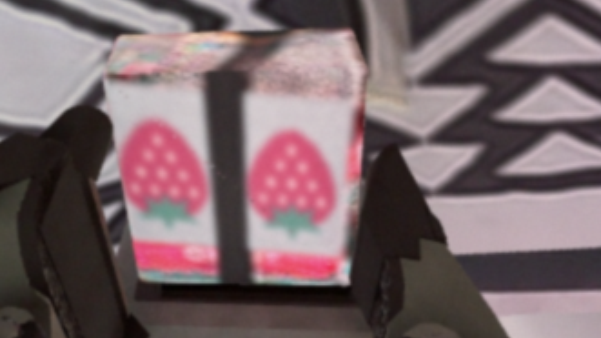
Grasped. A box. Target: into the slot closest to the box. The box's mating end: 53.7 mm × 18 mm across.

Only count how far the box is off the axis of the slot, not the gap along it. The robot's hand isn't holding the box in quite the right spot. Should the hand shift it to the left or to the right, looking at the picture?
It should shift it to the right.
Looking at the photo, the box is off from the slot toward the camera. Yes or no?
Yes
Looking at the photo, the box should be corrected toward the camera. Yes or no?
No
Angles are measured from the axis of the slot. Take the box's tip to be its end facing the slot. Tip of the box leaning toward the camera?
No
